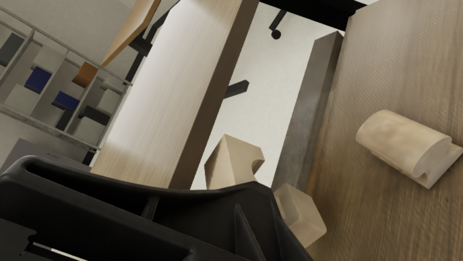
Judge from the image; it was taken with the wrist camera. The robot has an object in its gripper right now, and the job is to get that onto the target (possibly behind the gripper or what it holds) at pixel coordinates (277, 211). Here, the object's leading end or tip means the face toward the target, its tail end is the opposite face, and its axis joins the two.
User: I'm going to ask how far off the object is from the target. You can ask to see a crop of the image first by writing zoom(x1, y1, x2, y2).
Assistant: zoom(190, 101, 350, 261)
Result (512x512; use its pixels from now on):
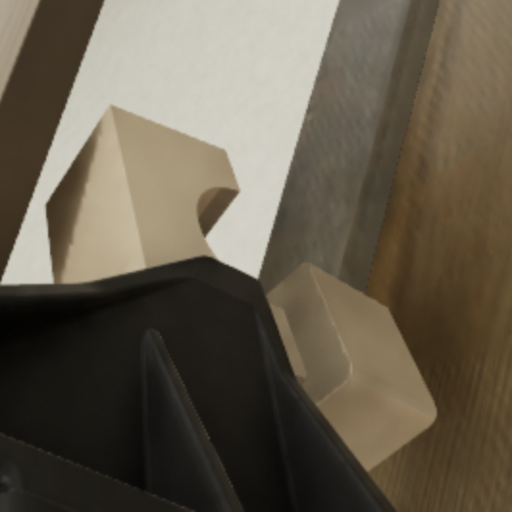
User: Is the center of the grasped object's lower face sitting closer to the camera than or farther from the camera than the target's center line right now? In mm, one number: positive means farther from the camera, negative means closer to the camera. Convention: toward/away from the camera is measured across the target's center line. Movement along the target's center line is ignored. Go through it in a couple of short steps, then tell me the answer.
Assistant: Leading end at (221, 299), target at (280, 353)
Gap along the axis ≈ 23.2 mm
Pushed straight on, it lands at (298, 338)
Its miss has a component of 10.6 px closer to the camera
Scale that way ≈ 3.49 px/mm
Offset = 10.6 / 3.49 = 3.0 mm
So: -3.0
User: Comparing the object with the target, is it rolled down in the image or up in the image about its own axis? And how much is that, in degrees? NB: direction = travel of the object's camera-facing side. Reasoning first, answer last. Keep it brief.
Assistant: Across its leading end, its midline runs from (183, 347) to (262, 248)
Matched to the target, that would run from (182, 347) to (262, 248)
So it's rolled about 0°
So: 0 degrees
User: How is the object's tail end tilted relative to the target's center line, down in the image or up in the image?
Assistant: down
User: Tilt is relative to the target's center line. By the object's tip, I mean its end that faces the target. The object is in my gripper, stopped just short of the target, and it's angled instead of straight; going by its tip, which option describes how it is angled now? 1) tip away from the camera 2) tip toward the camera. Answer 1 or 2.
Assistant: 2
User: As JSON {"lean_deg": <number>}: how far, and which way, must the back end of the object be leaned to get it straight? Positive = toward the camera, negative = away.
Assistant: {"lean_deg": 9}
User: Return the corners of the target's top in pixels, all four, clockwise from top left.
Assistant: (216, 336), (305, 258), (357, 373), (253, 455)
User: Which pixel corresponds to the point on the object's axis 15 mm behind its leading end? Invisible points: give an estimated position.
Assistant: (156, 278)
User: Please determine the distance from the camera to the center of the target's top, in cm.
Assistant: 21.6 cm
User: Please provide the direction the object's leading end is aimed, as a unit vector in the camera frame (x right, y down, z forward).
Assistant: [0.86, 0.34, 0.38]
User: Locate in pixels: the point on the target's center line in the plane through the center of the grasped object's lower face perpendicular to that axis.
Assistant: (202, 315)
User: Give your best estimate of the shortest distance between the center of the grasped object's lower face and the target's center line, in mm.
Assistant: 5.3
